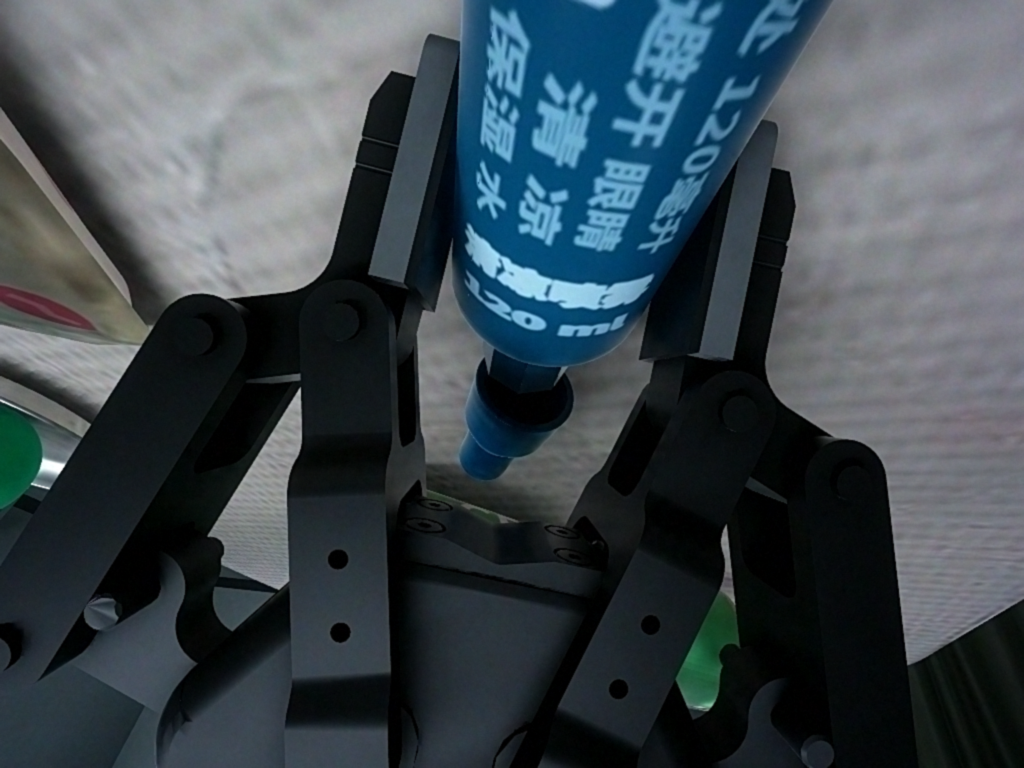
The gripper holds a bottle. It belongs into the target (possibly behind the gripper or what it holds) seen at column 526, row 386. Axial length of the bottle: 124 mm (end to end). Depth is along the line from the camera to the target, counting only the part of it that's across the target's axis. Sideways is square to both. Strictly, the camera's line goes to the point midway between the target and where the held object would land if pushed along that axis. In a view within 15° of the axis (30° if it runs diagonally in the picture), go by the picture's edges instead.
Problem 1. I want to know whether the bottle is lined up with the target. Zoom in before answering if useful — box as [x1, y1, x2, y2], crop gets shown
[350, 40, 840, 530]
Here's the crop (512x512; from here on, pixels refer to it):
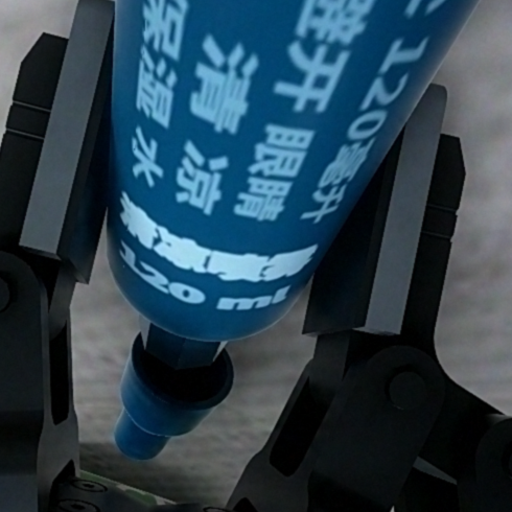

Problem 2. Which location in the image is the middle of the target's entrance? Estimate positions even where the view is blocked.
(184, 361)

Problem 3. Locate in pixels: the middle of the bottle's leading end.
(183, 331)

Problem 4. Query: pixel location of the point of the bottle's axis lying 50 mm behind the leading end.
(237, 152)

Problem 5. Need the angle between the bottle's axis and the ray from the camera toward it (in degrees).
35°

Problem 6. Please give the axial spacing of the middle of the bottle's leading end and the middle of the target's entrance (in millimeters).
8.7 mm

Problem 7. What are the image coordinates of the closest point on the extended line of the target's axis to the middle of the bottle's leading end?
(196, 341)

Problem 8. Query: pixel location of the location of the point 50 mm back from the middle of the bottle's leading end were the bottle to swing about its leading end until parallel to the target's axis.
(284, 147)

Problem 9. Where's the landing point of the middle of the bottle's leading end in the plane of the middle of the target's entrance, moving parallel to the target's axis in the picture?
(172, 351)

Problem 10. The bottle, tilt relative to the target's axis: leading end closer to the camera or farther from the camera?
Farther

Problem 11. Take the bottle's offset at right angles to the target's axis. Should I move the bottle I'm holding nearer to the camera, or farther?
I should move it nearer.

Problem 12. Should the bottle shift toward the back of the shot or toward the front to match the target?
Toward the front
